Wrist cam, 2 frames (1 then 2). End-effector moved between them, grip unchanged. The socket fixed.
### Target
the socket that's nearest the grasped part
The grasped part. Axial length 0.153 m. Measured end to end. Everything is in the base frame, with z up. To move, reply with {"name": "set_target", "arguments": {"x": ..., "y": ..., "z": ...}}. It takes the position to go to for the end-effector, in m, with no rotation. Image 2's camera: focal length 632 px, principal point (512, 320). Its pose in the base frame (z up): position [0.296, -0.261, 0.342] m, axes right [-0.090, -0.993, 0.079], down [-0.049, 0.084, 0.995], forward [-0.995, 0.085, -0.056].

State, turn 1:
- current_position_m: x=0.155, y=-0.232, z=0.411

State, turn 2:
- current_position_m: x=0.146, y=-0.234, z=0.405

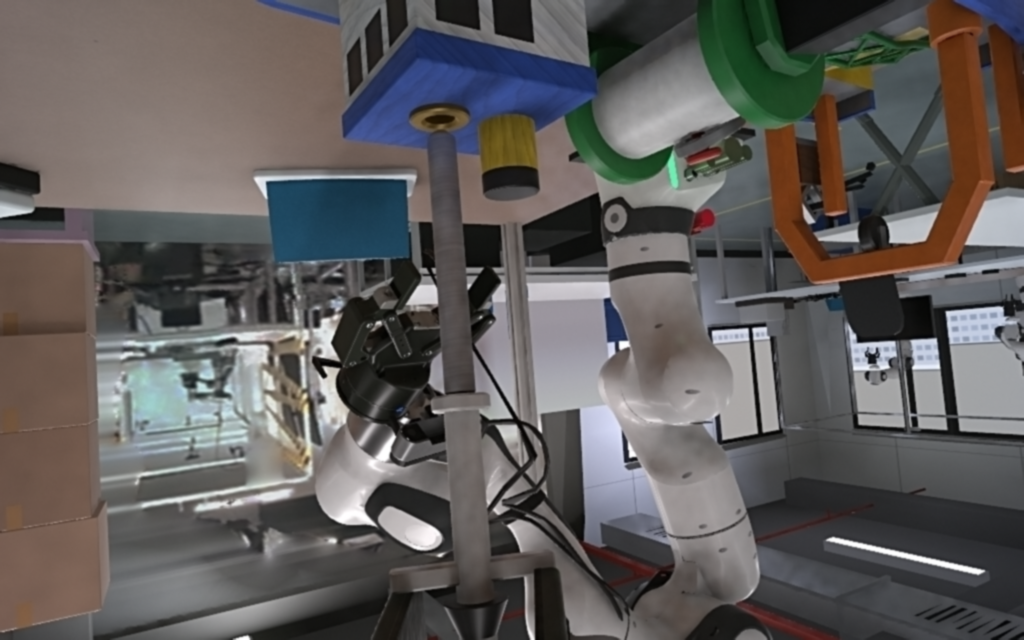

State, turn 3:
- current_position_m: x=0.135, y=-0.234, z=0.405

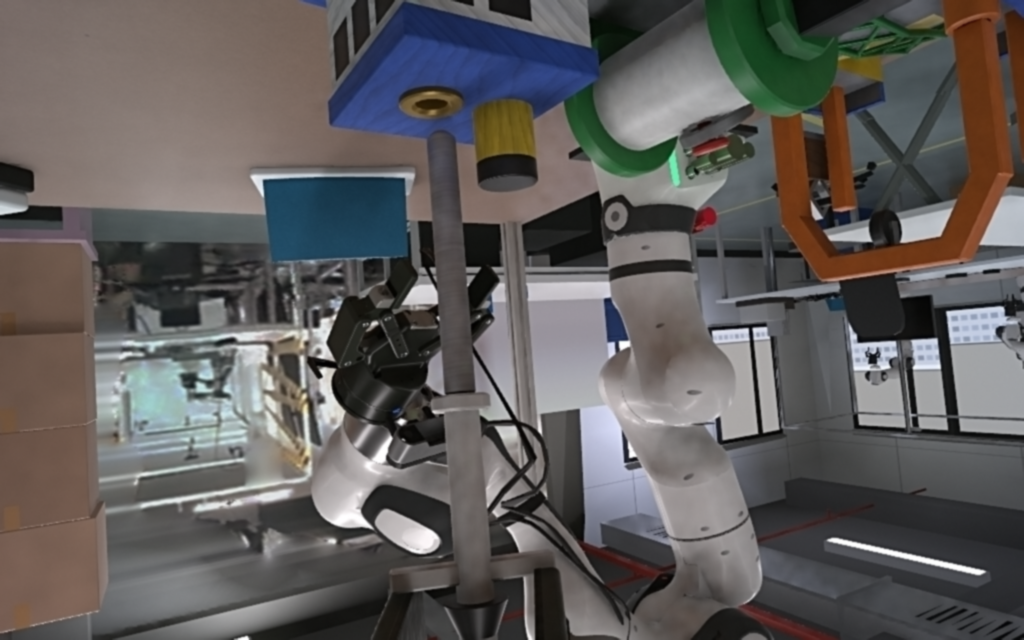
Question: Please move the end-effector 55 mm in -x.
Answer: {"name": "set_target", "arguments": {"x": 0.080, "y": -0.234, "z": 0.405}}
